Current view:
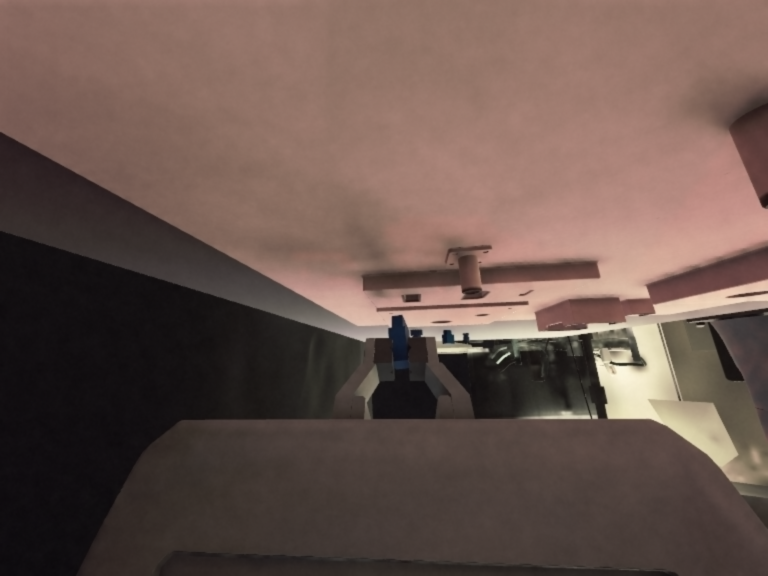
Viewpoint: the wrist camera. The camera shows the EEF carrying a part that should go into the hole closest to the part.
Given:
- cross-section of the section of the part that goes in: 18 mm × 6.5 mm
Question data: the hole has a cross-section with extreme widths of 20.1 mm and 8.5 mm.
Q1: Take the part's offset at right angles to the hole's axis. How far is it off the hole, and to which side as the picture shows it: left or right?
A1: 7.3 mm to the left
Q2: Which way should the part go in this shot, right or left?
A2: It should go right.
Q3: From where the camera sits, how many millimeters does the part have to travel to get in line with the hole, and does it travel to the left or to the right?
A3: 7.3 mm, to the right
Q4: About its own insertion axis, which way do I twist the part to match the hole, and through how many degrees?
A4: Clockwise, through 10 degrees.
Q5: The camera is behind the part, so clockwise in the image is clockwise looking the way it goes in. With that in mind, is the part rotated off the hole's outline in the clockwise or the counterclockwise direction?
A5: It's rotated off in the counterclockwise direction.
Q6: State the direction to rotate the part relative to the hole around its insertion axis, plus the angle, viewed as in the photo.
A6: clockwise, 10°
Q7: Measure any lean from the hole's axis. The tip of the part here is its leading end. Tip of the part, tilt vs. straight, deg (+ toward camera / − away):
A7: -26°
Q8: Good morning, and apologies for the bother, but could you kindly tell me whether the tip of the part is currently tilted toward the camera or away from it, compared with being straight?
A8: Away
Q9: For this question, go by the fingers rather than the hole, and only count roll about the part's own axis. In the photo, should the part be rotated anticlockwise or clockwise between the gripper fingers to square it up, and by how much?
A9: It should be rotated 12° clockwise between the fingers.
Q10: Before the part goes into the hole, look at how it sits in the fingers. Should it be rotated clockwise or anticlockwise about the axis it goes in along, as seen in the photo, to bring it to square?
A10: It should be rotated clockwise.
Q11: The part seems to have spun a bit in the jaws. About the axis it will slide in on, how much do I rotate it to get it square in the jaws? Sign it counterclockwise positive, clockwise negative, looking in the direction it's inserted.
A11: -12°
